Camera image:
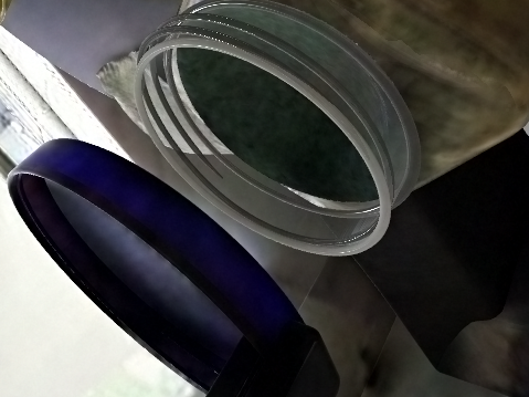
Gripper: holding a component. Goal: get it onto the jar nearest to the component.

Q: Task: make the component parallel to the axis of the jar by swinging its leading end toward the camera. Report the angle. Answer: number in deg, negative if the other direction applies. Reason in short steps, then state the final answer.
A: If it were straight, the component would be seen about 74° from end-on
It's seen about 74° from end-on
Its rear end leans 74 - 74 = 0°
=> 0
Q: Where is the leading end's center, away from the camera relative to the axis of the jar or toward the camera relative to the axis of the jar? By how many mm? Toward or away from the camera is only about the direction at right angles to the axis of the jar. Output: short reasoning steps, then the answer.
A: Leading end at [165, 264], jar at [244, 159]
Gap along the axis ≈ 33.2 mm
Pushed straight on, it lands at [227, 182]
Its miss has a component of 28.4 px away from the camera
Scale that way ≈ 1.52 px/mm
Offset = 28.4 / 1.52 = 18.7 mm
=> 18.7 mm away
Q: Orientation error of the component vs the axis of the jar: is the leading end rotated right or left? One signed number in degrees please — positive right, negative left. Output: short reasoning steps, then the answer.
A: Leading end at [165, 264]
10 mm back along its center line: [143, 292]
If it were straight, that would be at [144, 293]
The difference has a component of 0.6 px left
At about 3.63 px/mm, that's 0.6 / 3.63 = 0.2 mm
Its rear end leans asin(0.2 / 10) = 1° that way, so its leading end points right
=> 1
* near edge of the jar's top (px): [300, 85]
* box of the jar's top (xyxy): [131, 42, 388, 257]
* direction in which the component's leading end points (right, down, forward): [0.60, -0.63, 0.50]
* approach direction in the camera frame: [0.59, -0.64, 0.50]
